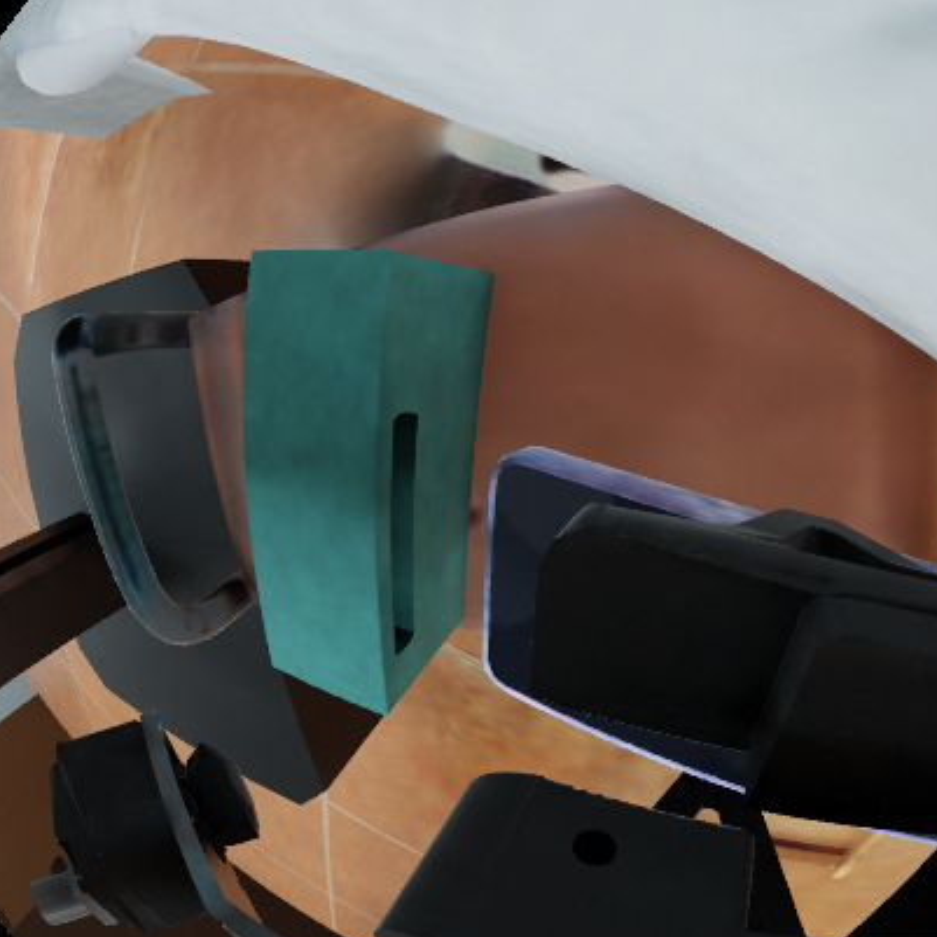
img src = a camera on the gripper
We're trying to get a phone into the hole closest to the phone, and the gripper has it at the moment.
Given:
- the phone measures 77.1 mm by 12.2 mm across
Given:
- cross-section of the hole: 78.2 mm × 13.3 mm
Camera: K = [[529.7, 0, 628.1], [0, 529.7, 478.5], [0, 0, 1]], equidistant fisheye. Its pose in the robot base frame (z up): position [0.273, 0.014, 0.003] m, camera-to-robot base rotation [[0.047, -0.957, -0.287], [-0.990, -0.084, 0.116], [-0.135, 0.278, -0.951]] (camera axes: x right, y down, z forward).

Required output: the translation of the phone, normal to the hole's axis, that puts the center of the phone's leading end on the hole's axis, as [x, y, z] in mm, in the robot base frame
[2.2, -0.3, 2.0]

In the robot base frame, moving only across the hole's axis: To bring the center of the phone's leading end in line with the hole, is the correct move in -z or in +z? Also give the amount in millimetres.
2.0 mm +z

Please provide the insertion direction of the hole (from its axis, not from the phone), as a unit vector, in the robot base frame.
[0.12, 0.99, 0.00]

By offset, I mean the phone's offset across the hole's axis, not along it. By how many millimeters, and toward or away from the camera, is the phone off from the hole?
2.9 mm away from the camera.

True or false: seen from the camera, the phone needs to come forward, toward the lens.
True

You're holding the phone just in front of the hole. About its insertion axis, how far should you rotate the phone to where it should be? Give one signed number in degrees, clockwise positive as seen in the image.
+2°

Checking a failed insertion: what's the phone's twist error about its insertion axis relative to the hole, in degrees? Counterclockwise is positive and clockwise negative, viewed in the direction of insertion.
2°

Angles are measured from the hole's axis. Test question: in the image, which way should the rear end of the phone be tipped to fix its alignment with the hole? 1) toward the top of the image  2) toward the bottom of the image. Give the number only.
1

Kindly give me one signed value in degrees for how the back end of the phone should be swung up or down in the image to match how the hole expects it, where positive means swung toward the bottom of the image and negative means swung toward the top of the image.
-8°

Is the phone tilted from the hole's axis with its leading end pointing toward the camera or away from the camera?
away

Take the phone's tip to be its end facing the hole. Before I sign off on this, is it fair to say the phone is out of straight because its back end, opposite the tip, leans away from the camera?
No

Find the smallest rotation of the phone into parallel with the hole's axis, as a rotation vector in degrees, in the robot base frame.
[15, -2, 0]
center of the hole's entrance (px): (402, 542)
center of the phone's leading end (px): (494, 570)
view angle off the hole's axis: 63°
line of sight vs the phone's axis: 60°
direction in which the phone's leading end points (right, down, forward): [-0.90, -0.27, 0.33]
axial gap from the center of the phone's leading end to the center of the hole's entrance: 29.2 mm
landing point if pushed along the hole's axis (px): (405, 546)
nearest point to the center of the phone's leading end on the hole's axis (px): (492, 566)
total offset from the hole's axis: 3.0 mm
